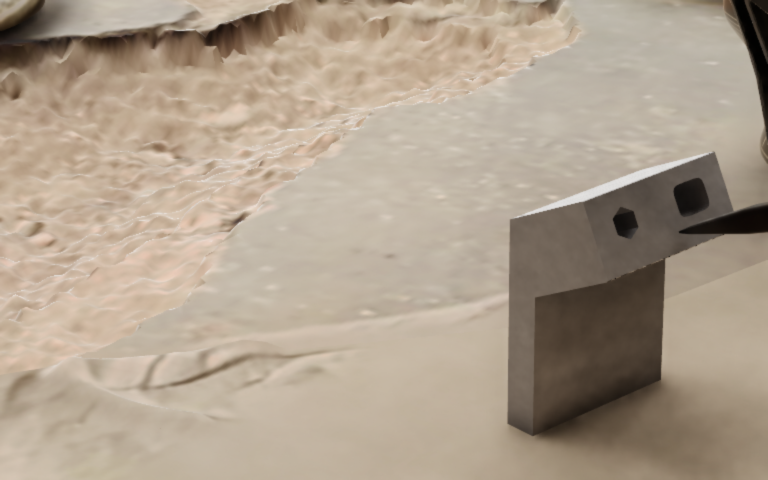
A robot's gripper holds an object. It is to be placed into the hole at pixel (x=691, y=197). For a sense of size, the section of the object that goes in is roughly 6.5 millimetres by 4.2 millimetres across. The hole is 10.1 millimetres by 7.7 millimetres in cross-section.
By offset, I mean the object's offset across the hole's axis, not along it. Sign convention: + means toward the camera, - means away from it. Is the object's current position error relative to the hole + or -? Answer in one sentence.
The error is +.

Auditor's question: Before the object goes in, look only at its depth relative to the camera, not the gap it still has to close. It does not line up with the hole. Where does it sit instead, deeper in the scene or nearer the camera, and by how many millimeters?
Nearer the camera, 5.2 mm

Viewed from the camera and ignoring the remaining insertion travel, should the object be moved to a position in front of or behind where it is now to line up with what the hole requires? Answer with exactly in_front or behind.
behind

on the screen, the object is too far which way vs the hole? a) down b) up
a

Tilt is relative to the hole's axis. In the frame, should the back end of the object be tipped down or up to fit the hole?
up

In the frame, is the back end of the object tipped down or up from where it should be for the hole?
down

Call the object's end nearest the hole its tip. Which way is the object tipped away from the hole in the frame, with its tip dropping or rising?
rising
